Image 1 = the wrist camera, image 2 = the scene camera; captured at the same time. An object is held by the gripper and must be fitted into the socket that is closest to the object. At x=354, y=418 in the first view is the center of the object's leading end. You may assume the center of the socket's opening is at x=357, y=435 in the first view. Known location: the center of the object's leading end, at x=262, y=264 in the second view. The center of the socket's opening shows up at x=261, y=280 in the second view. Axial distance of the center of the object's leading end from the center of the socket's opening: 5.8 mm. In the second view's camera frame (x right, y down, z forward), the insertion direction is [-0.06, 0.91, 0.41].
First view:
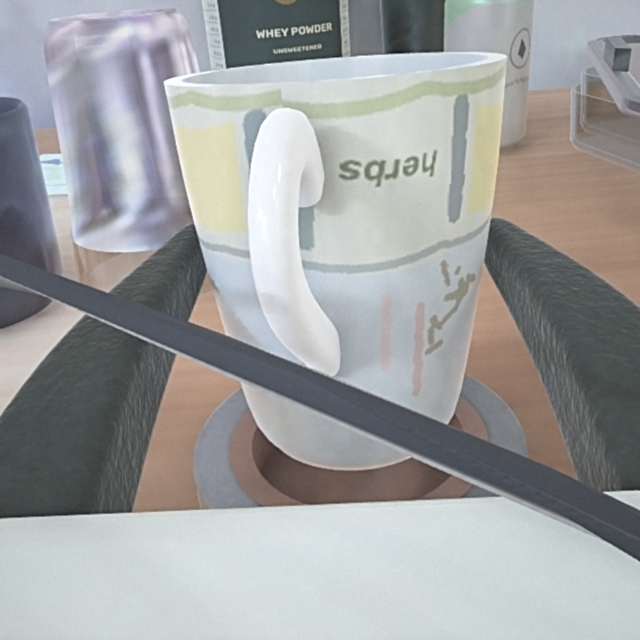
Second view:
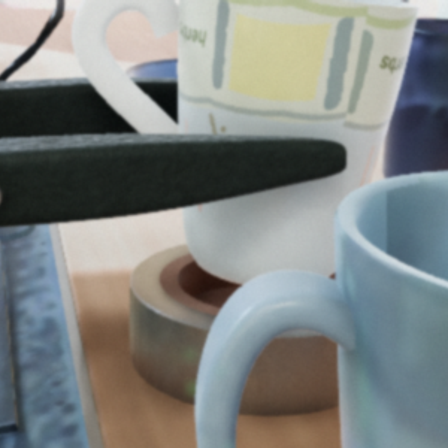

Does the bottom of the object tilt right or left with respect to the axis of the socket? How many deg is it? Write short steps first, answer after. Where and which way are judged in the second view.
Bottom at x=262, y=264
50 mm back along its center line: x=282, y=115
If it were straight, that would be at x=271, y=114
The difference has a component of 11.5 px right
At about 3.19 px/mm, that's 11.5 / 3.19 = 3.6 mm
Its rear end leans asin(3.6 / 50) = 4° that way, so its bottom points left
So: Left, 4 deg
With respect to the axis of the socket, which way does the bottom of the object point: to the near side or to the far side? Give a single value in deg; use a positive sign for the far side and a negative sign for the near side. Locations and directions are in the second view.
-1
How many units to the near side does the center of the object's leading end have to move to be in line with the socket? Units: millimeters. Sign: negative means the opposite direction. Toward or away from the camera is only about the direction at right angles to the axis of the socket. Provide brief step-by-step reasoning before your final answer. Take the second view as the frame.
The second view: bottom at x=262, y=264, socket at x=261, y=280
The first view: bottom at x=354, y=418, socket at x=357, y=435
Let g be the gap along the axis, d the offset away from the second view's camera, and s the offset to the right in the second view
s ≈ -0.3 mm
In the second view it looks 5.5 mm out along the axis: 0.93 g + 0.37 d = 5.5
In the first view it looks -0.4 mm across the axis (right is positive): -0.97 d + 0.25 s = -0.4
Solving: g = 5.8 mm, d = 0.3 mm
So: 0.3
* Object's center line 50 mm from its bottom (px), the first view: x=343, y=237
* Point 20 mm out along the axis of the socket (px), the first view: x=353, y=372
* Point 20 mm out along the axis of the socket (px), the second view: x=265, y=224
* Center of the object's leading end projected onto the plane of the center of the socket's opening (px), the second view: x=261, y=280
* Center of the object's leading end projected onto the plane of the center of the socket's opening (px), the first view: x=355, y=436
